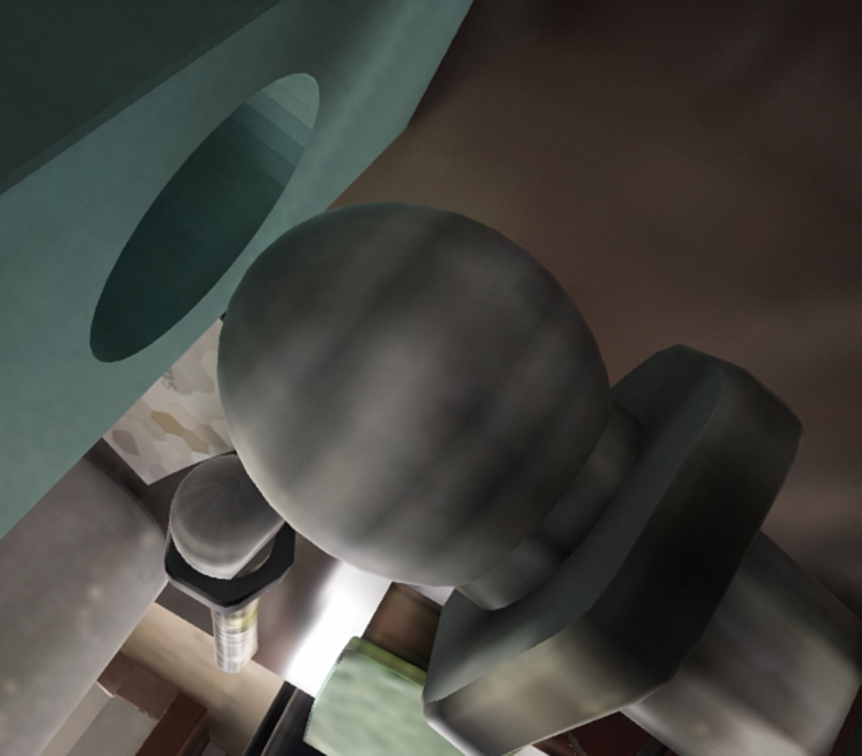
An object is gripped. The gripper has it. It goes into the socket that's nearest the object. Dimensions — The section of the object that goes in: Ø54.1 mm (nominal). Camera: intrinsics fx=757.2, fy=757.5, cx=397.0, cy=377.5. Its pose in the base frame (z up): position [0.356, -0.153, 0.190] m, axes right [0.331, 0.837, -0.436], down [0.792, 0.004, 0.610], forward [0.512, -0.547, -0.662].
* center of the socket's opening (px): (213, 225)
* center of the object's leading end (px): (258, 264)
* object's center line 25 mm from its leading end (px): (384, 368)
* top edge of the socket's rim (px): (318, 87)
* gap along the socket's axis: 10.5 mm
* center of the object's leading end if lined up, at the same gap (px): (266, 265)
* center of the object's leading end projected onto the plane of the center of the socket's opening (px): (203, 222)

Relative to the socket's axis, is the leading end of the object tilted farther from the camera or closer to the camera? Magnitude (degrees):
1° farther

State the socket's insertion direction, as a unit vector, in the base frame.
[-0.76, -0.65, 0.00]

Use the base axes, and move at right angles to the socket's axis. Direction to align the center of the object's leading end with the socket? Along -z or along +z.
-z

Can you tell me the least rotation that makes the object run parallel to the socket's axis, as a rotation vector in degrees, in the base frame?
[-1, 1, 1]

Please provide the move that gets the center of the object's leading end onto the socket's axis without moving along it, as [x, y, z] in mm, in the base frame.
[2.4, -2.8, -4.1]

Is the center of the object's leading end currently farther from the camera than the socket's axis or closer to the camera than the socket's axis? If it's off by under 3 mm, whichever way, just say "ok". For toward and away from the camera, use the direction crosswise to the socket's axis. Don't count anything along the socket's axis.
closer

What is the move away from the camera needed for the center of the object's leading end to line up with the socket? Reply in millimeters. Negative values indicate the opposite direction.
5.5

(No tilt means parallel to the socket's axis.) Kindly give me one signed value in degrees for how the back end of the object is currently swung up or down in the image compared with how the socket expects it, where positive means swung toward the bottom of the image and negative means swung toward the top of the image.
+2°
